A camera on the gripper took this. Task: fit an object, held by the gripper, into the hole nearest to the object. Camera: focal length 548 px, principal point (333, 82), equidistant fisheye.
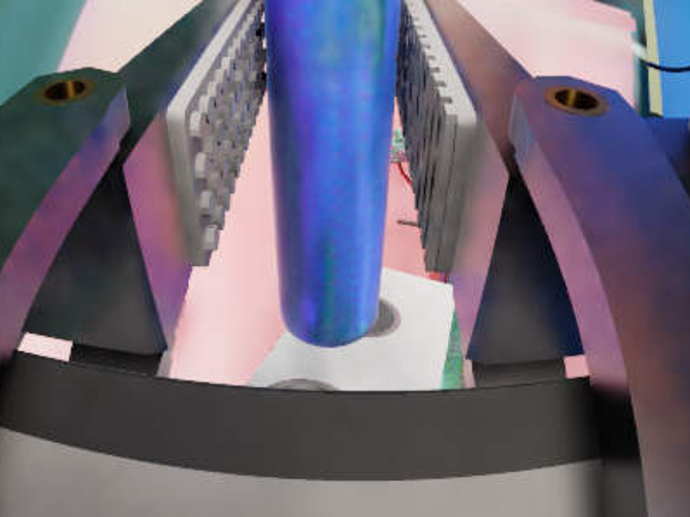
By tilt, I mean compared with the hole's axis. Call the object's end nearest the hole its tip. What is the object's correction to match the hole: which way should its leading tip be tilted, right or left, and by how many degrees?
Left, 8 degrees
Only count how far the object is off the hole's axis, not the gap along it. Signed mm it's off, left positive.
0.9 mm
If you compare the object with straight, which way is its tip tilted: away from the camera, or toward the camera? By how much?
Away from the camera, 15 degrees
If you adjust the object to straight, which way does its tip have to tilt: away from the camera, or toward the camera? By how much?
Toward the camera, 15 degrees
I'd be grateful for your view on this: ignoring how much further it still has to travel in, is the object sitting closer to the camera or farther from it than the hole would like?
farther
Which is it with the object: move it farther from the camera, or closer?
Move it closer to the camera, 3.3 mm.
